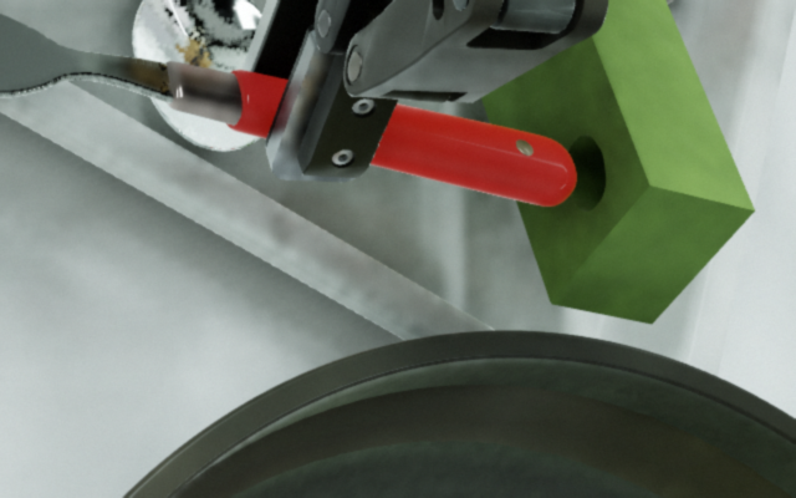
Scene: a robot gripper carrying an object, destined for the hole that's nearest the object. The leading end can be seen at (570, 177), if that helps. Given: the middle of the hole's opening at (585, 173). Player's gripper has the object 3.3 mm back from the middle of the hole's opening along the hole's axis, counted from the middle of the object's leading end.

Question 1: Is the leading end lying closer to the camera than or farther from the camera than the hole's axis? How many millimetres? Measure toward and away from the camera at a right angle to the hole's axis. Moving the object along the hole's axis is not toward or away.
Farther, 0.6 mm

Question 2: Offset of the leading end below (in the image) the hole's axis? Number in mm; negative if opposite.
1.8

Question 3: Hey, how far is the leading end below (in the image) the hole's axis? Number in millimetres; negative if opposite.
1.8
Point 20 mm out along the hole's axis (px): (513, 155)
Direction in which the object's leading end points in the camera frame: [0.84, 0.17, 0.51]
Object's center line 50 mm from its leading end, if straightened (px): (383, 133)
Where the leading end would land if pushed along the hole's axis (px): (582, 180)
